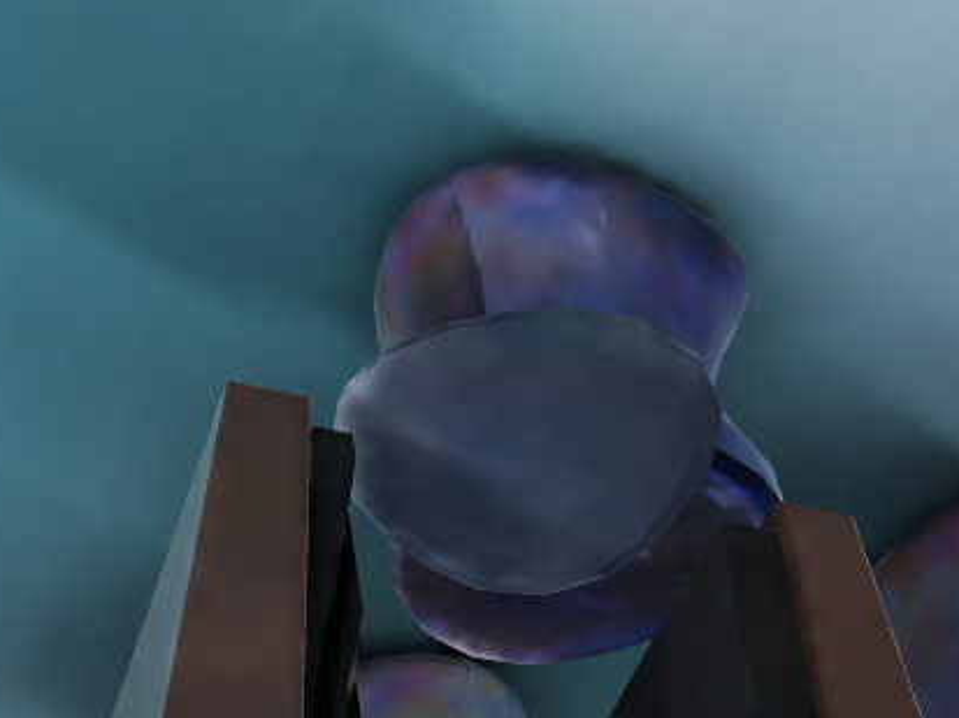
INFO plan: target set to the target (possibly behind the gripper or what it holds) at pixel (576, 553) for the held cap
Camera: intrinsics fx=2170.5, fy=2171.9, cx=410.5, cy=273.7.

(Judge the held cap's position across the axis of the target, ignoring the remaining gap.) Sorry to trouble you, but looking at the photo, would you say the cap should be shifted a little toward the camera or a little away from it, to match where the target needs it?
away

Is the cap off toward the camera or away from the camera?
toward the camera

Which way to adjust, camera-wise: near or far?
Far.

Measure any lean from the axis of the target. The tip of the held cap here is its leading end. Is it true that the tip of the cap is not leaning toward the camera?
Yes

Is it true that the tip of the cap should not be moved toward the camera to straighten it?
No

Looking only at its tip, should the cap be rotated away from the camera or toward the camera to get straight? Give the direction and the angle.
Toward the camera, 6.9°

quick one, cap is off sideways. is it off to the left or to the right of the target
to the left
